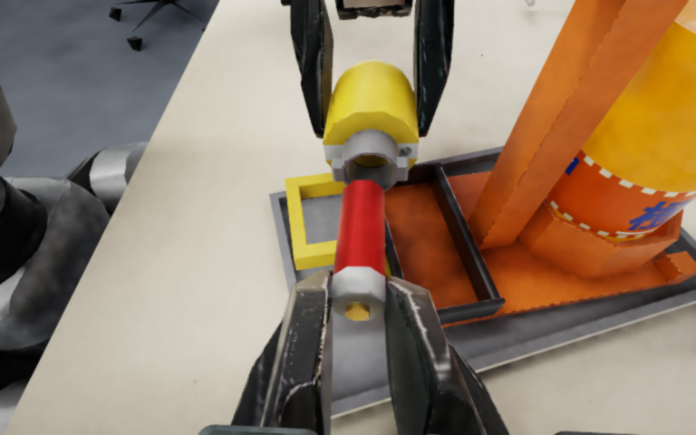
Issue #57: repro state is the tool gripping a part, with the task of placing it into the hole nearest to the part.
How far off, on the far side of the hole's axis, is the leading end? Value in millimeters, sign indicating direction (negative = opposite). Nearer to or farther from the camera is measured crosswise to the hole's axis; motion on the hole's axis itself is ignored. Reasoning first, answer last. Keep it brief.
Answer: Leading end at (363, 194), hole at (369, 174)
Gap along the axis ≈ 4.6 mm
Pushed straight in, it lands at (364, 184)
Its miss has a component of 10.5 px away from the camera
Scale that way ≈ 2.09 px/mm
Offset = 10.5 / 2.09 = 5.0 mm
So: +5.0
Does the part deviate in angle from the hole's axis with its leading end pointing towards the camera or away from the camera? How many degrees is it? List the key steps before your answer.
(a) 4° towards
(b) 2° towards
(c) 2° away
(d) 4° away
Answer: If it were straight, the part would be seen about 46° from end-on
It's seen about 42° from end-on
Its back end leans 46 - 42 = 4° towards the camera, so its leading end points away from the camera
So: d
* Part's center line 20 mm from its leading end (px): (361, 238)
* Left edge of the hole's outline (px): (344, 173)
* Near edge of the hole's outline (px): (370, 155)
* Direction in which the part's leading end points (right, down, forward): [0.06, -0.71, 0.70]
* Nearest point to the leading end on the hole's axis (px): (369, 184)
